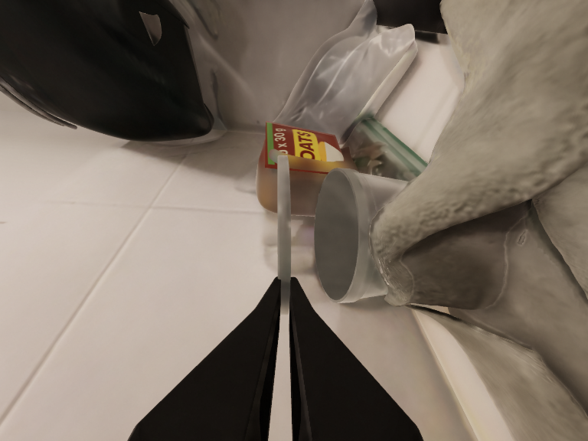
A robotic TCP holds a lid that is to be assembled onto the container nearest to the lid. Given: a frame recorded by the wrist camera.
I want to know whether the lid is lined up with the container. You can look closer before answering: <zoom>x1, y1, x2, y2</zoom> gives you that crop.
<zoom>190, 90, 510, 410</zoom>
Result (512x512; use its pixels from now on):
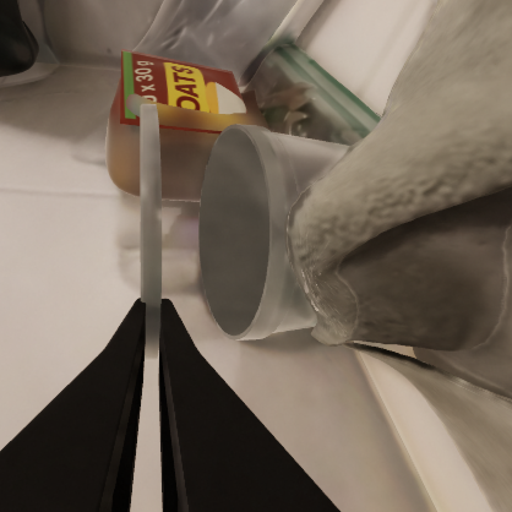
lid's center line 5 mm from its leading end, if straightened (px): (143, 228)

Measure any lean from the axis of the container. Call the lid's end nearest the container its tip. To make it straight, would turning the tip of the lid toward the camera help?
No
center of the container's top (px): (223, 229)
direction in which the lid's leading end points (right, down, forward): [1.00, 0.00, 0.09]
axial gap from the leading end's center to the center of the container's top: 39.8 mm

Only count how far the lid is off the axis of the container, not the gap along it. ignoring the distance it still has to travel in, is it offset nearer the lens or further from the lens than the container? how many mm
nearer the lens, 10.6 mm

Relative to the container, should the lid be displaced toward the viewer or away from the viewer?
Away from the viewer
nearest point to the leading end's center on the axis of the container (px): (151, 228)
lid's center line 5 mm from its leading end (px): (143, 228)
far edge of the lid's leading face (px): (149, 228)
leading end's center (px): (153, 228)

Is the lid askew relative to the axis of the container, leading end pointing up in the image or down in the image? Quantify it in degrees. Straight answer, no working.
1.3° up

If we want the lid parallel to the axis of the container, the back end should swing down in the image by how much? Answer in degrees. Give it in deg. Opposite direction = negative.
-1.3
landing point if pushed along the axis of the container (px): (229, 229)
